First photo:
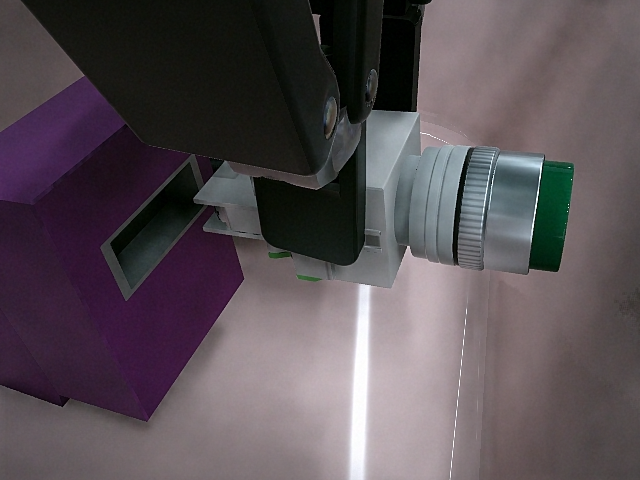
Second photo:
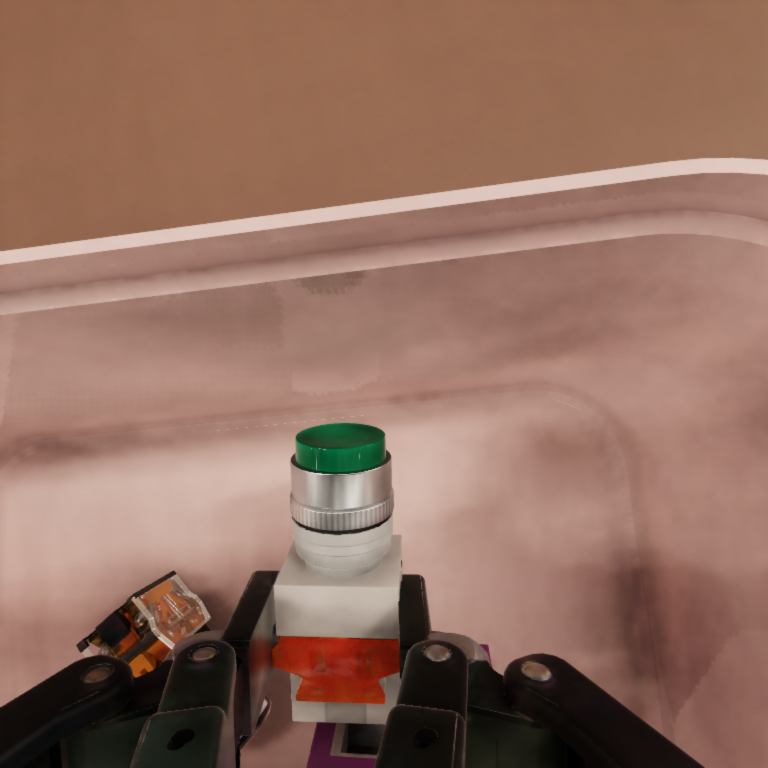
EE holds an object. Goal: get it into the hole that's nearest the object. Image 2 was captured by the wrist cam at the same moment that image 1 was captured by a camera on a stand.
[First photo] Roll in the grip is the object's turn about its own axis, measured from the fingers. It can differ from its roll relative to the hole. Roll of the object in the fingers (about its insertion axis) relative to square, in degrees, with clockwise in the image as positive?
3°
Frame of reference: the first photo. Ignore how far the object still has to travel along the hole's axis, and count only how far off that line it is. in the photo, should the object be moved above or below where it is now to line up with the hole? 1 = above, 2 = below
2
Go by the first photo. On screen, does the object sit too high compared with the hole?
Yes
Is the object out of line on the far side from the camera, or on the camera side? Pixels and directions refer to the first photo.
On the far side from the camera, 9.4 mm.
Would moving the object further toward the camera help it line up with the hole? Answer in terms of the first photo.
Yes
